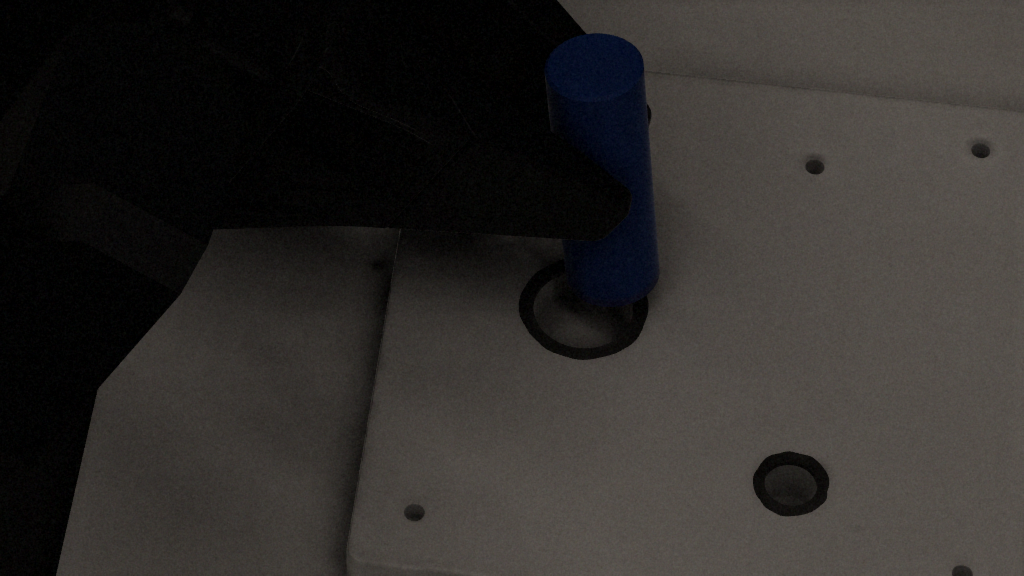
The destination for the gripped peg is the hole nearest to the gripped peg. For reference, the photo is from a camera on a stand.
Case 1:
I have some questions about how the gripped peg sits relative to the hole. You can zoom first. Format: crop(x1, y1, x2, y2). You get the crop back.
crop(370, 30, 750, 410)
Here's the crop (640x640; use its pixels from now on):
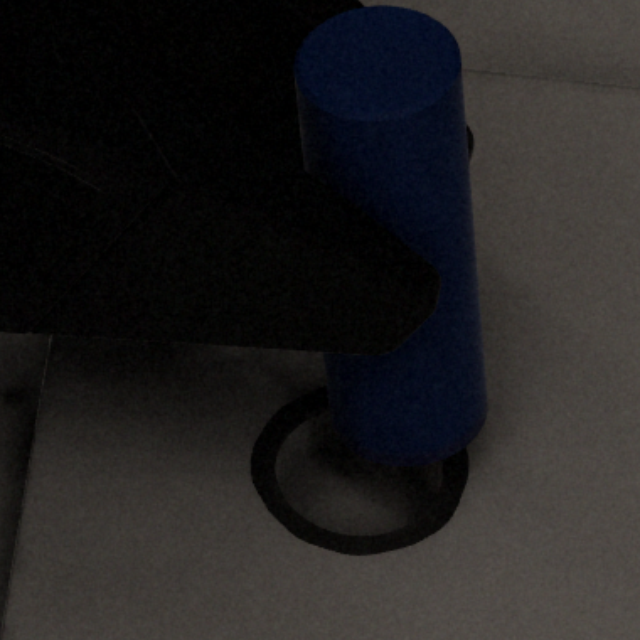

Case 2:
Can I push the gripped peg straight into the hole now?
Not yet. Swing the gripped peg's top 7 deg to the right and 5 deg toward the viewer, pivoting on its lower end. Shift the gripped peg 4.6 mm to the left and 5.8 mm toward the viewer. Then guide it straight in.
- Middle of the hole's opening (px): [359, 468]
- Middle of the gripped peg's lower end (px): [409, 412]
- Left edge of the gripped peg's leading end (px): [330, 412]
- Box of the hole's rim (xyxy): [276, 403, 442, 535]
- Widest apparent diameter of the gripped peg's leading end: 159 px
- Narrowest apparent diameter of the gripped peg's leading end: 114 px
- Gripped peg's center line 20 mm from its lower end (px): [396, 274]
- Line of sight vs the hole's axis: 37 deg
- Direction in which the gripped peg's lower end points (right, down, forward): [0.08, 0.69, 0.72]
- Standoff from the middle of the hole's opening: 2.5 mm
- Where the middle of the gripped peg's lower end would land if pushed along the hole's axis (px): [407, 427]
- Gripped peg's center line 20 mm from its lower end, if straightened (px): [420, 289]
